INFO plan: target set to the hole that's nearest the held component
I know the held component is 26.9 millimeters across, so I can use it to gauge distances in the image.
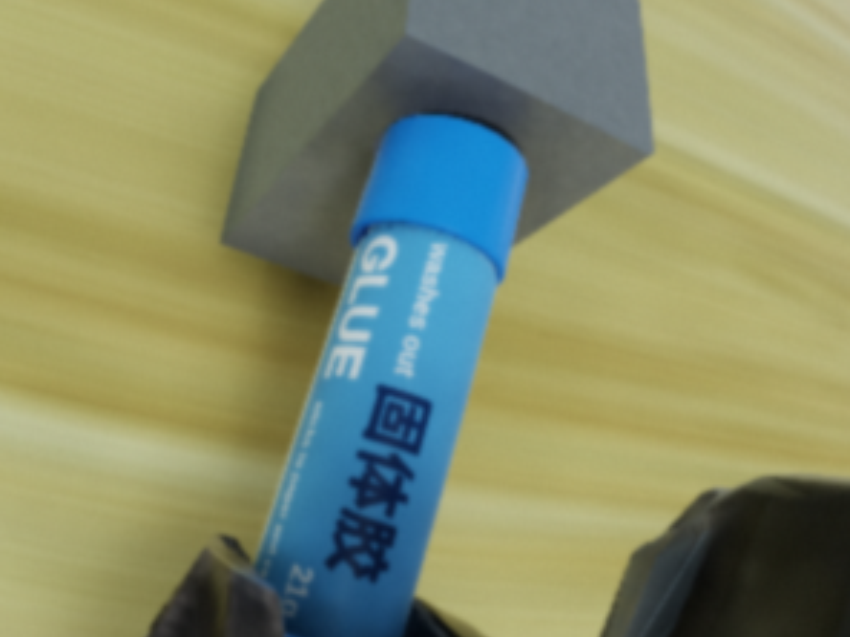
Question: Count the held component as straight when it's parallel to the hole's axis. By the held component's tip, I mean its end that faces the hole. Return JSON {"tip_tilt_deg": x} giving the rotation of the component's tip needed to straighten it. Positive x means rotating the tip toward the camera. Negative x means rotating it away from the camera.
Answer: {"tip_tilt_deg": -4.2}
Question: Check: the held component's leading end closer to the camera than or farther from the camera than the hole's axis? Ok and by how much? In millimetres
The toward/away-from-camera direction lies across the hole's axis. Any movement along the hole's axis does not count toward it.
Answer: Closer, 8.4 mm
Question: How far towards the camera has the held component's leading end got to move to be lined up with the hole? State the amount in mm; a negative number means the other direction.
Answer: -8.4
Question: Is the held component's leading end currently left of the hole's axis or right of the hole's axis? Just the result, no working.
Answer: Right
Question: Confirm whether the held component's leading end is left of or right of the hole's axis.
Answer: Right
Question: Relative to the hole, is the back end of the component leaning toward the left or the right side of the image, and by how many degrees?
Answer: Toward the left side, 9.9 degrees
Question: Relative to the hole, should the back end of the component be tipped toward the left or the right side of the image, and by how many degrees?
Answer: Toward the right side, 9.9 degrees
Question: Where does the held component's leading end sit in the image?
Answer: (455, 157)
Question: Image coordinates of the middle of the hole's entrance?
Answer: (447, 159)
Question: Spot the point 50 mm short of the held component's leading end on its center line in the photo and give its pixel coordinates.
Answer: (376, 426)
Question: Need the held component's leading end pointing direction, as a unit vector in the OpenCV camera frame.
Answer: [0.27, -0.85, 0.45]
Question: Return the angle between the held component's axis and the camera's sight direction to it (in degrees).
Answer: 58.8°
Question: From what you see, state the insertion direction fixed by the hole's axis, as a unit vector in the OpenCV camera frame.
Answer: [0.10, -0.84, 0.53]
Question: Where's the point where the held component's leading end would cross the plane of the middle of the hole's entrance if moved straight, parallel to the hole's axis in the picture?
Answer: (457, 132)
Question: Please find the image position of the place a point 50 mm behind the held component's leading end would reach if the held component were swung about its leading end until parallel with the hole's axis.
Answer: (432, 429)
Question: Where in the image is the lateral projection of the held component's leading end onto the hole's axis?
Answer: (445, 183)
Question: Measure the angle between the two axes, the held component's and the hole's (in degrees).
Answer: 10.7°
